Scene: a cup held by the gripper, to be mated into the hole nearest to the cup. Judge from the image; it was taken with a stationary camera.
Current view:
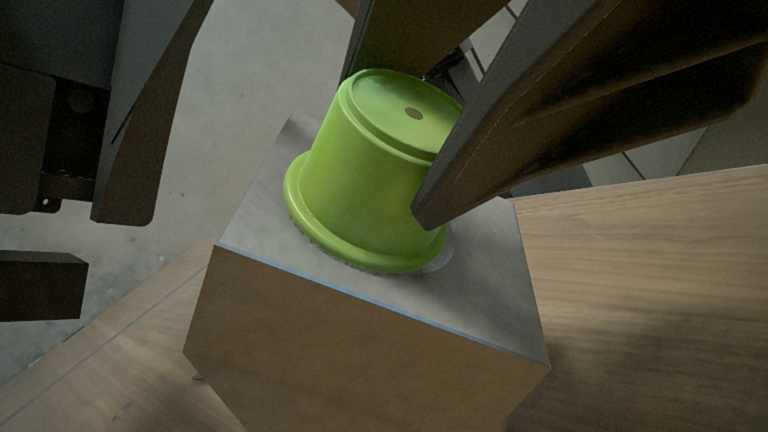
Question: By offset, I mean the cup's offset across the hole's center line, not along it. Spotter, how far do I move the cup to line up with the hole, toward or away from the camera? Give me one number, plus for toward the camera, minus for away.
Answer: -4 mm
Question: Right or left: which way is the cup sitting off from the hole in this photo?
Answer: left
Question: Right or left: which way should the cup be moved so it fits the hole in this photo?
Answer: right
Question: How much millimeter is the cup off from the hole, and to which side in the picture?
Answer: 3 mm to the left
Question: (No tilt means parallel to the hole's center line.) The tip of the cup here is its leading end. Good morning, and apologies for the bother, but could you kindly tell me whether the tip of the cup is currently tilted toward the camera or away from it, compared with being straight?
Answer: Away
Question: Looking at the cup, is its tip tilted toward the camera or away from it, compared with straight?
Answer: away
